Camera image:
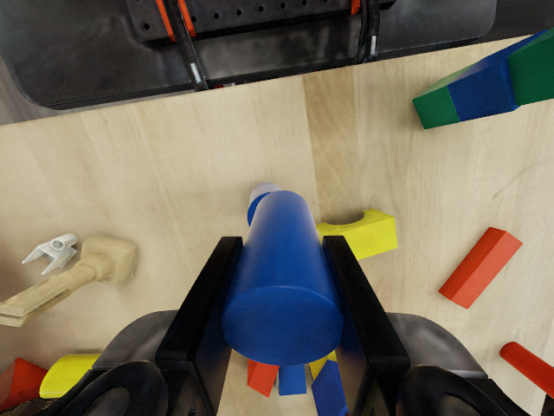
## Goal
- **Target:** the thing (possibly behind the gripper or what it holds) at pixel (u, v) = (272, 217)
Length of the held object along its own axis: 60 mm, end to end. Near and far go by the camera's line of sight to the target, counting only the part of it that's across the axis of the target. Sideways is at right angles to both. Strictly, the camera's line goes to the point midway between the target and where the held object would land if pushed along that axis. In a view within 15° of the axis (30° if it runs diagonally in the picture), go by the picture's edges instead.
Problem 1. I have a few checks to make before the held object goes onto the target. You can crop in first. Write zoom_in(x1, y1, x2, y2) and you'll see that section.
zoom_in(160, 120, 430, 390)
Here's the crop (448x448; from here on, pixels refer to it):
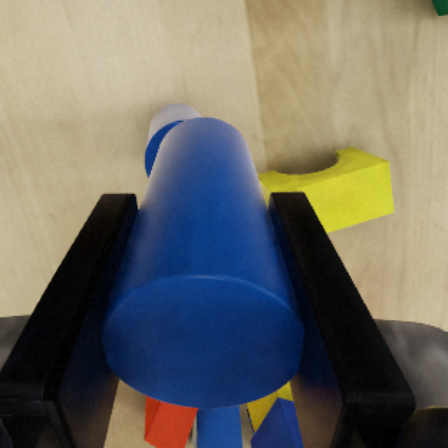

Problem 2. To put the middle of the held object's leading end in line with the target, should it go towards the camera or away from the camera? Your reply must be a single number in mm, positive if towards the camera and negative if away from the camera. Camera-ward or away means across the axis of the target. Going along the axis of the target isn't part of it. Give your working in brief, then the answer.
Leading end at (203, 159), target at (186, 161)
Gap along the axis ≈ 8.9 mm
Pushed straight on, it lands at (200, 152)
Its miss has a component of 3.3 px towards the camera
Scale that way ≈ 2.74 px/mm
Offset = 3.3 / 2.74 = 1.2 mm
=> -1.2

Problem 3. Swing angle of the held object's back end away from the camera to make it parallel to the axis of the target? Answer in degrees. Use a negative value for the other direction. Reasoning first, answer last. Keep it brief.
Leading end at (203, 159)
50 mm back along its center line: (202, 294)
If it were straight, that would be at (247, 246)
The difference has a component of 32.6 px away from the camera
At about 5.2 px/mm, that's 32.6 / 5.2 = 6.3 mm
Its back end leans asin(6.3 / 50) = 7° that way, so its leading end points towards the camera
=> -7

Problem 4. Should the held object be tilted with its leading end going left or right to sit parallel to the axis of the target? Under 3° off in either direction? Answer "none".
left
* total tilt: 14°
